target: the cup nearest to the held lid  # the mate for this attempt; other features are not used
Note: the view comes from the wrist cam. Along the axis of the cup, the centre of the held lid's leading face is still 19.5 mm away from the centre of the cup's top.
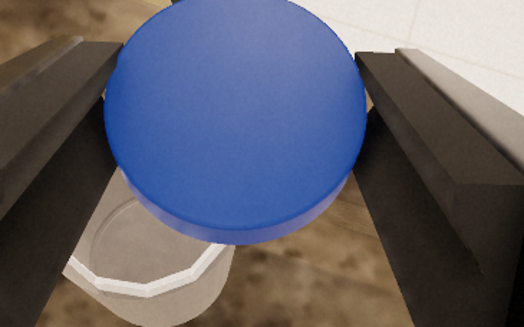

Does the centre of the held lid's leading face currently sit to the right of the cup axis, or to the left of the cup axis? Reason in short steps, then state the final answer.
Bottom at (236, 125), cup at (139, 196)
Gap along the axis ≈ 19.5 mm
Pushed straight on, it lands at (234, 164)
Its miss has a component of 97.7 px to the right
Scale that way ≈ 4.8 px/mm
Offset = 97.7 / 4.8 = 20.4 mm
Answer: Right
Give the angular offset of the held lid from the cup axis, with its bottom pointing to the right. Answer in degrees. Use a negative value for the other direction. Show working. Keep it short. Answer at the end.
Bottom at (236, 125)
10 mm back along its center line: (236, 102)
If it were straight, that would be at (237, 101)
The difference has a component of 1.5 px to the left
At about 5.79 px/mm, that's 1.5 / 5.79 = 0.3 mm
Its top leans asin(0.3 / 10) = 2° that way, so its bottom points to the right
Answer: 2
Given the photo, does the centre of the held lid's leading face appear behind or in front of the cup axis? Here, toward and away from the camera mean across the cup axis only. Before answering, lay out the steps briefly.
Bottom at (236, 125), cup at (139, 196)
Gap along the axis ≈ 19.5 mm
Pushed straight on, it lands at (234, 164)
Its miss has a component of 20.8 px away from the viewer
Scale that way ≈ 4.47 px/mm
Offset = 20.8 / 4.47 = 4.7 mm
Answer: Behind
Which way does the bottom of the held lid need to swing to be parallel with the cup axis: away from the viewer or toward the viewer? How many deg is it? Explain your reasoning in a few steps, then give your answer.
If it were straight, the held lid would be seen about 25° from end-on
It's seen about 23° from end-on
Its top leans 25 - 23 = 2° toward the viewer, so its bottom points away from the viewer
Answer: Toward, 2°
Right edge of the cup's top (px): (234, 185)
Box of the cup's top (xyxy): [44, 111, 234, 289]
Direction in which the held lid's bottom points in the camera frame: [-0.05, 0.30, 0.95]
